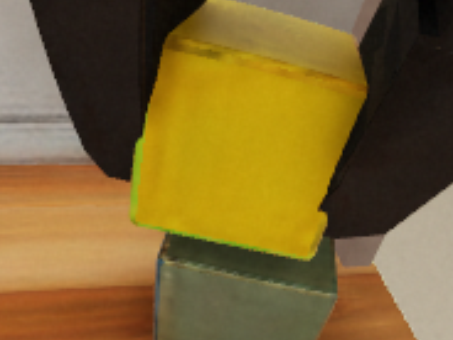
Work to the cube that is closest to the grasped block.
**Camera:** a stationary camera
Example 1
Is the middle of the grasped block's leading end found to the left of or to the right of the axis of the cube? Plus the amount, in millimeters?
6.0 mm left

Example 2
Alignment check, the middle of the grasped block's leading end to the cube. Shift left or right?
right

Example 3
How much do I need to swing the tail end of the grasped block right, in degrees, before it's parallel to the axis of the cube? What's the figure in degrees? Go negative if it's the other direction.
-1

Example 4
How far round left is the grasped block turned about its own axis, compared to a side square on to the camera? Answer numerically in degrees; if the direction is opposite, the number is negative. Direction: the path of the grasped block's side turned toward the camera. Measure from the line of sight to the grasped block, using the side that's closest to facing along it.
-2

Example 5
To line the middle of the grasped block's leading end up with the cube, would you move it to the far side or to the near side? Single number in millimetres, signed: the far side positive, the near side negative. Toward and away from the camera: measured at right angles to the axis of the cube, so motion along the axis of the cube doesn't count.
0.4
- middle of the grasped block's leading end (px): [229, 192]
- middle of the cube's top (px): [257, 220]
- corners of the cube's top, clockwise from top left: [193, 159], [335, 193], [341, 296], [155, 258]
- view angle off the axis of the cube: 53 deg
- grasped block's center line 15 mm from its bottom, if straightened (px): [248, 114]
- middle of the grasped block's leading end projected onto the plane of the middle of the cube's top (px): [225, 214]
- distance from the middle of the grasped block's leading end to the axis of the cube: 6.0 mm
